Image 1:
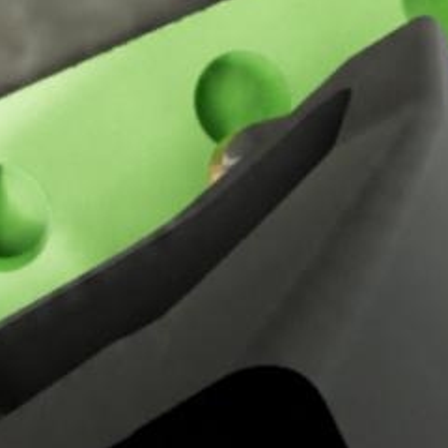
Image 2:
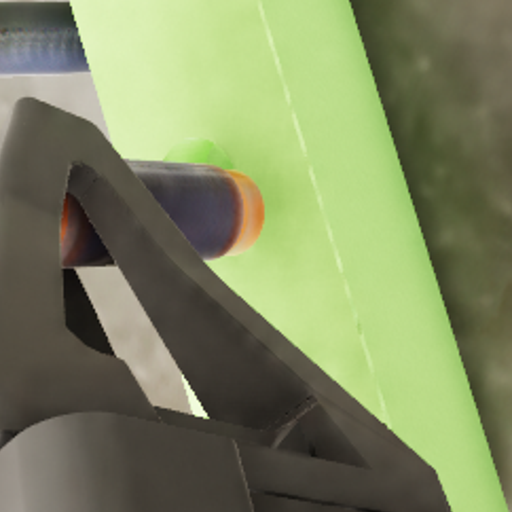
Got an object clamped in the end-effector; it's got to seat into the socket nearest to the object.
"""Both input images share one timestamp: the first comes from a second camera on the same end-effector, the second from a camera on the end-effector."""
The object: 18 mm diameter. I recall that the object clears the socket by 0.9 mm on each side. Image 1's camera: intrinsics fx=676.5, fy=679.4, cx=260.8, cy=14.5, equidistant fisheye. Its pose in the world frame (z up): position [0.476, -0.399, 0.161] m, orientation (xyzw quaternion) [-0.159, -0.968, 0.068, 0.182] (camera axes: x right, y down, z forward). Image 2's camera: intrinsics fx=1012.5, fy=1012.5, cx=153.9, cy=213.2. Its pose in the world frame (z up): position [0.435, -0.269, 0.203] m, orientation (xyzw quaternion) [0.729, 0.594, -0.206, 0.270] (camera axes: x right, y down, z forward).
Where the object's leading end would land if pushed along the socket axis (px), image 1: (235, 174)
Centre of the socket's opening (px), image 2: (197, 185)
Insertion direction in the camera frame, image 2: [0.62, -0.15, 0.77]
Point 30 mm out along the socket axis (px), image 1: (304, 86)

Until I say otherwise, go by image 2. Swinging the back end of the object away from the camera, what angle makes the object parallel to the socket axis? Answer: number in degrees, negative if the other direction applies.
-0.9
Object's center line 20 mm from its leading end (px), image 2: (162, 212)

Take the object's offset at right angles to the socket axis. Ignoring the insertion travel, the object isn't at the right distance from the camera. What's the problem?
It's too close to the camera.

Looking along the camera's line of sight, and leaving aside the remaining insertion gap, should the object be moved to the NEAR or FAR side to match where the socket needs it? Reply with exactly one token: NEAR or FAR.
FAR
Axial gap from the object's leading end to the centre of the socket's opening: 8.3 mm
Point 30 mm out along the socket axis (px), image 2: (100, 206)
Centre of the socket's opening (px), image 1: (243, 100)
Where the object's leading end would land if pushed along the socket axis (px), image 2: (254, 206)
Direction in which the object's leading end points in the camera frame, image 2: [0.66, 0.00, 0.75]
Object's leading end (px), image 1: (249, 175)

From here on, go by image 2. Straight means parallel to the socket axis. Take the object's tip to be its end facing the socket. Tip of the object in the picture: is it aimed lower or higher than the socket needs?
lower

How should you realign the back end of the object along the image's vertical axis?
Tilt it down
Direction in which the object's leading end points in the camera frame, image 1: [-0.46, 0.25, 0.85]

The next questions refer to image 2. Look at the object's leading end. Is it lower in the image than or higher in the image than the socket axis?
Lower

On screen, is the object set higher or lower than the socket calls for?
lower
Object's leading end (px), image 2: (230, 212)
